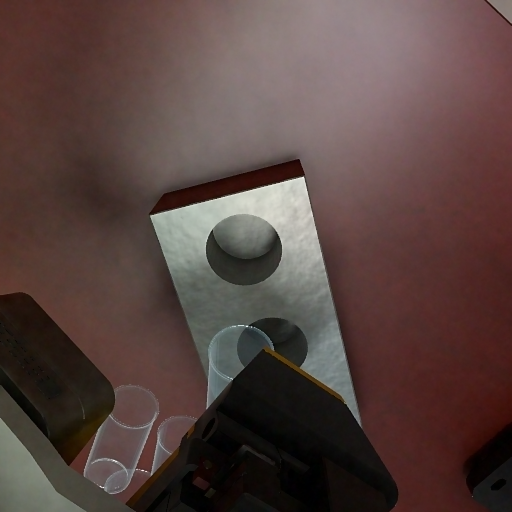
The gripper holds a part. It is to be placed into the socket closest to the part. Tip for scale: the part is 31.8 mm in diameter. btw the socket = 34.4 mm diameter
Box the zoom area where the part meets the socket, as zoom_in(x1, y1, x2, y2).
zoom_in(130, 220, 340, 430)
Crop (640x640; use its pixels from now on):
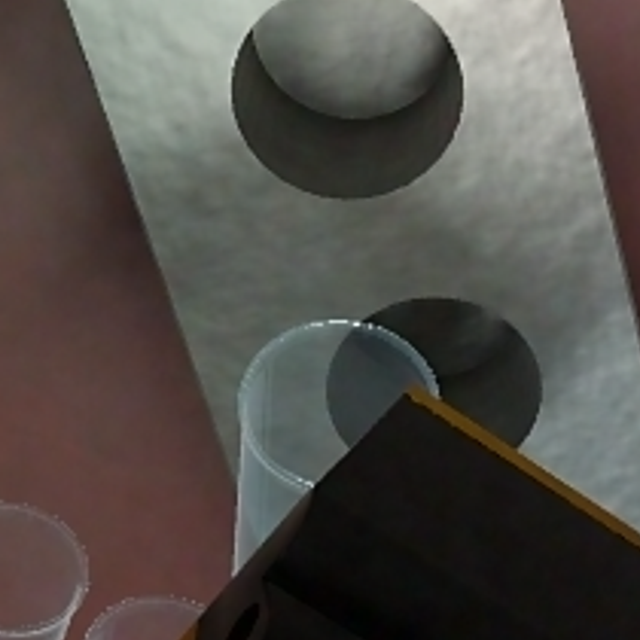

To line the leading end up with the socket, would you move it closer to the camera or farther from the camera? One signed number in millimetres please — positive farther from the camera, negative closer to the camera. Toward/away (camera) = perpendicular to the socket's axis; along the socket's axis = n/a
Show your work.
Leading end at (339, 406), socket at (433, 392)
Gap along the axis ≈ 2.9 mm
Pushed straight in, it lands at (340, 396)
Its miss has a component of 5.6 px farther from the camera
Scale that way ≈ 5.4 px/mm
Offset = 5.6 / 5.4 = 1.0 mm
=> -1.0

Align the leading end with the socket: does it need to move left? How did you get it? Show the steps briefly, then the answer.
Leading end at (339, 406), socket at (433, 392)
Gap along the axis ≈ 2.9 mm
Pushed straight in, it lands at (340, 396)
Its miss has a component of 93.8 px left
Scale that way ≈ 6.27 px/mm
Offset = 93.8 / 6.27 = 15.0 mm
=> no
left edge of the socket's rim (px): (325, 390)
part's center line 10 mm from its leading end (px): (336, 442)
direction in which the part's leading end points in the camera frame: [0.01, -0.37, 0.93]
